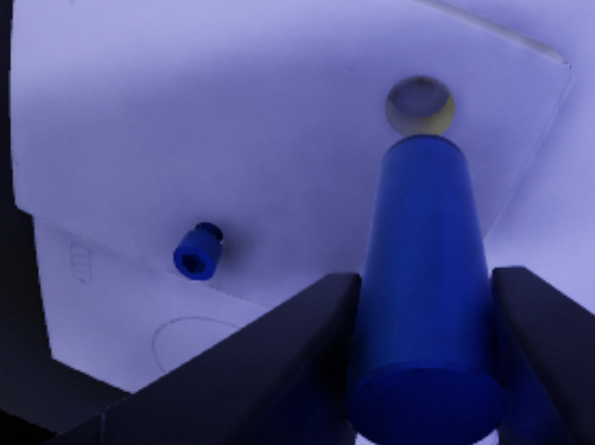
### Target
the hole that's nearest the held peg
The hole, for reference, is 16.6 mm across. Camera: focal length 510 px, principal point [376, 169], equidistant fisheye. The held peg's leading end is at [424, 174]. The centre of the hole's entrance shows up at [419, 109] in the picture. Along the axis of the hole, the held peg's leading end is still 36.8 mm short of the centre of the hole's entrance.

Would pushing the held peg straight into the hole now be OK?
Not yet. Shift the held peg 2.5 mm away from the viewer. Then push it straight in.
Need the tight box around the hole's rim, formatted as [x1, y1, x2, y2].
[385, 76, 454, 140]
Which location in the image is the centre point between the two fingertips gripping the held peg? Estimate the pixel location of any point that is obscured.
[438, 292]
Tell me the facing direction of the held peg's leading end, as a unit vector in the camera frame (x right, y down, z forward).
[0.07, -0.46, 0.89]
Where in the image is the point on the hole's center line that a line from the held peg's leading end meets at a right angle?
[422, 186]
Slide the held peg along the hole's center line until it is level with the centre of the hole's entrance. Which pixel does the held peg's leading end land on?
[421, 99]
